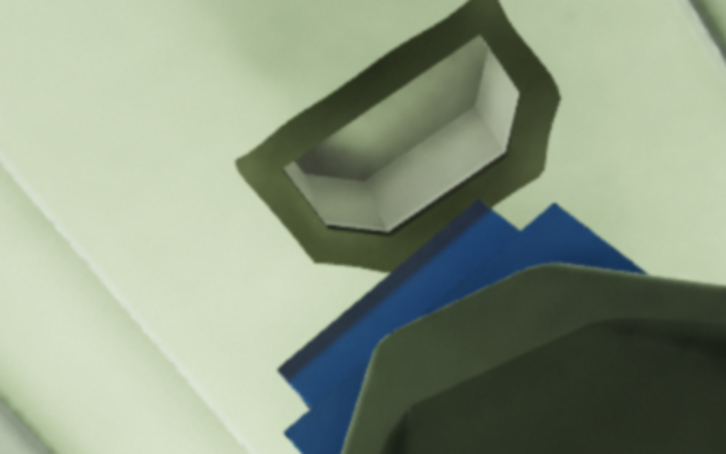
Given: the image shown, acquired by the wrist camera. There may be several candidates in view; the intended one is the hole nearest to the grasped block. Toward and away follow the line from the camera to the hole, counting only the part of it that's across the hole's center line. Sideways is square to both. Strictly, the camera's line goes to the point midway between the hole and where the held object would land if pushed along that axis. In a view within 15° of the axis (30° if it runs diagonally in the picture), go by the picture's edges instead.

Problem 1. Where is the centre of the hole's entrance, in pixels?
(415, 149)
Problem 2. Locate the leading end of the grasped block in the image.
(412, 325)
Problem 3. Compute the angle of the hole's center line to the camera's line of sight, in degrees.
25°
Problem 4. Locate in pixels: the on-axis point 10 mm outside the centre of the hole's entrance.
(442, 199)
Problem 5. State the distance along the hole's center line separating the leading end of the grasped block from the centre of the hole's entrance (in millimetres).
31.8 mm
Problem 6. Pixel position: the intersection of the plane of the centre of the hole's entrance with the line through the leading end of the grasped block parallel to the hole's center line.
(329, 146)
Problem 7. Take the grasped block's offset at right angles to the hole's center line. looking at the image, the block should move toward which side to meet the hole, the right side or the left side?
the right side
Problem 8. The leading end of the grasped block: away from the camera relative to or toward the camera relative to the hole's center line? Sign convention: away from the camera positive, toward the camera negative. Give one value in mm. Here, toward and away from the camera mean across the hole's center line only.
-3.4
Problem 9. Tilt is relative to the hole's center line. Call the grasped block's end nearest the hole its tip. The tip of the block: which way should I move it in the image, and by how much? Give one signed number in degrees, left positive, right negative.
-11°
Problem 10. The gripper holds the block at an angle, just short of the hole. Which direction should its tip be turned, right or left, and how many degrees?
Right, 11 degrees
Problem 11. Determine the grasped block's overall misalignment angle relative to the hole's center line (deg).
11°
